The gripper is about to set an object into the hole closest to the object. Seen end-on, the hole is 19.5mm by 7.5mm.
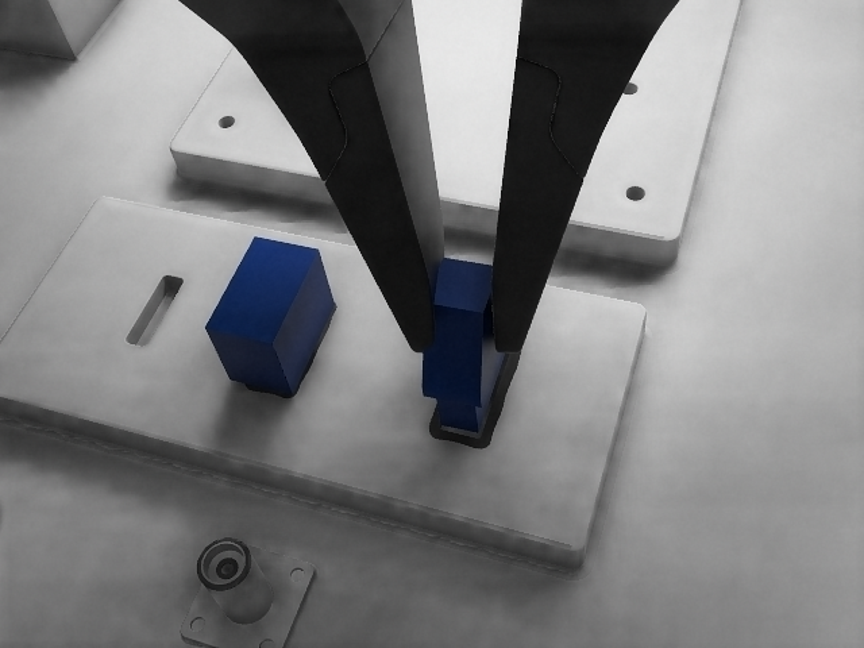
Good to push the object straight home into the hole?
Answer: Not yet. Tilt the object's top 4 degrees nearer to the camera, pivoting on its leading end. Then push it straight in.
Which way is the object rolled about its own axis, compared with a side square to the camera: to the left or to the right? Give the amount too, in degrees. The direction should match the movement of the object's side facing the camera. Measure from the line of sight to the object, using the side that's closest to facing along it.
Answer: 21 degrees left
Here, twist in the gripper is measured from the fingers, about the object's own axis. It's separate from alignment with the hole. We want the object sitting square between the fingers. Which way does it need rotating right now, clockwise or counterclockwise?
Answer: It needs rotating counterclockwise, by 12°.
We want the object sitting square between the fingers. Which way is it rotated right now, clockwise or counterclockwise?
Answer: Right now it's rotated clockwise, by 12°.
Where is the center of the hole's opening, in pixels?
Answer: (476, 387)
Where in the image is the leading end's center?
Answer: (474, 386)
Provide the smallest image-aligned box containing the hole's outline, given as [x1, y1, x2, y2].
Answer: [438, 338, 512, 439]
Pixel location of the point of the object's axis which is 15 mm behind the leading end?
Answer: (468, 331)
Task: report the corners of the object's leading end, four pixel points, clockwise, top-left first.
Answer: (470, 342), (506, 348), (478, 433), (440, 425)
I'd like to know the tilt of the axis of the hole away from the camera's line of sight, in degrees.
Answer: 32
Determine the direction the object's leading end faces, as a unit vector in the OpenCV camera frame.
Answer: [0.10, 0.64, 0.76]
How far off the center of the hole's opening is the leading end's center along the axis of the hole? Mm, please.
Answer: 0.8 mm
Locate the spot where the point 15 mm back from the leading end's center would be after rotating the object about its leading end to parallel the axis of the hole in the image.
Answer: (468, 336)
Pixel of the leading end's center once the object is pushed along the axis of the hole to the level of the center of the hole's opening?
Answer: (474, 388)
